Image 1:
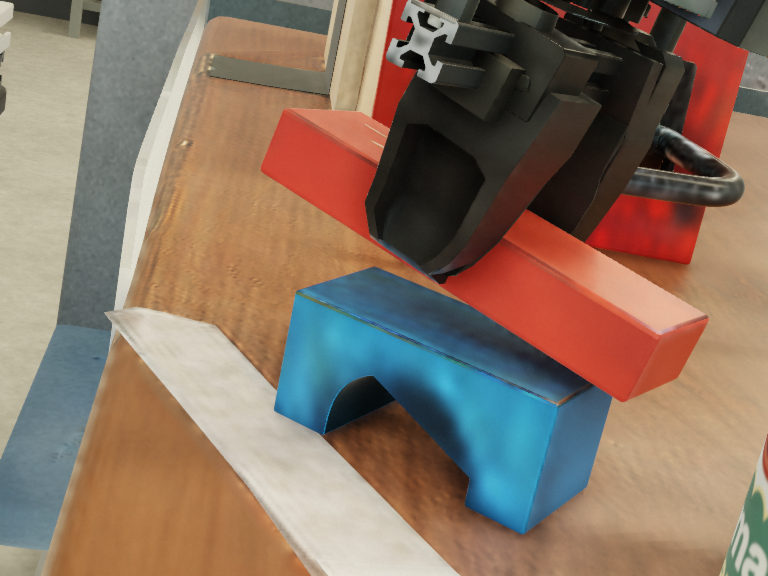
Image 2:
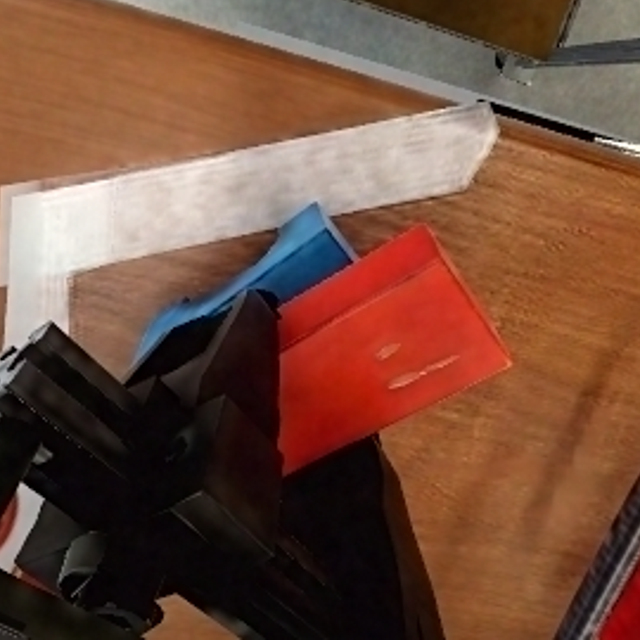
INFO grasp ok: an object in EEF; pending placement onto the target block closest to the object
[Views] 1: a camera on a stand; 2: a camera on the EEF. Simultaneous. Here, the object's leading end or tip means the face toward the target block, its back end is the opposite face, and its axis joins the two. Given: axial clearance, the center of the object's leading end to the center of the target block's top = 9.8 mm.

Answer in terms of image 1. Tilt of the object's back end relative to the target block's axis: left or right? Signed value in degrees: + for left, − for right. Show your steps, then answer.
Leading end at [461, 273]
10 mm back along its center line: [482, 228]
If it were straight, that would be at [473, 225]
The difference has a component of 10.2 px right
At about 5.16 px/mm, that's 10.2 / 5.16 = 2.0 mm
Its back end leans asin(2.0 / 10) = 12° that way, so its leading end points left
Answer: -12
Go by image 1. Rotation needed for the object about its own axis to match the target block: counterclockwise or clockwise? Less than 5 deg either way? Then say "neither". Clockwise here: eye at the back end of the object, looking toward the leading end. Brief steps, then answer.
Across its leading end, its midline runs from [297, 170] to [651, 392]
Matched to the target block, that would run from [296, 170] to [652, 392]
So it's rolled about 1° clockwise
Answer: neither
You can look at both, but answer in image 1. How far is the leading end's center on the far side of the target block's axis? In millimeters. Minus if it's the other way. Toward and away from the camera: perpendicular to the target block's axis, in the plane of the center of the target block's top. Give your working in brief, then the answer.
Image 1: leading end at [461, 273], target block at [457, 327]
Image 2: leading end at [282, 369], target block at [262, 345]
Let g be the gap along the axis, d the offset away from image 1's camera, and s the offset to the right in image 1
s ≈ -1.6 mm
In image 1 it looks 10.7 mm out along the axis: 0.94 g + 0.35 d = 10.7
In image 2 it looks 4.5 mm across the axis (right is positive): 0.9 d - 0.43 s = 4.5
Solving: g = 9.8 mm, d = 4.2 mm
Answer: 4.2
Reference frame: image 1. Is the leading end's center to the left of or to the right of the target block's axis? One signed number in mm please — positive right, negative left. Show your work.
Leading end at [461, 273], target block at [457, 327]
Gap along the axis ≈ 9.8 mm
Pushed straight on, it lands at [451, 318]
Its miss has a component of 7.9 px left
Scale that way ≈ 5.06 px/mm
Offset = 7.9 / 5.06 = 1.6 mm
Answer: -1.6
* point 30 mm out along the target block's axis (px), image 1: [491, 182]
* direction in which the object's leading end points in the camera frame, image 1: [-0.39, 0.86, 0.33]
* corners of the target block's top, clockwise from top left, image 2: [124, 373], [327, 225], [397, 317], [203, 453]
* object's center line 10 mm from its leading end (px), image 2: [279, 403]
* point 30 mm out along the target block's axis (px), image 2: [261, 428]
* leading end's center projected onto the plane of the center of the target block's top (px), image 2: [280, 346]
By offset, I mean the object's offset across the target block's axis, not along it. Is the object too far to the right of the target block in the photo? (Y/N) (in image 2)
Y
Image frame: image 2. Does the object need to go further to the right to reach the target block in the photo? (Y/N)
N
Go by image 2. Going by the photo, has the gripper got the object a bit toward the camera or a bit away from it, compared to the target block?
A bit away from the camera, 0.6 mm.
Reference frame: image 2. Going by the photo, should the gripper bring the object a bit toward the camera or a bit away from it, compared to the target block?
A bit toward the camera, 0.6 mm.
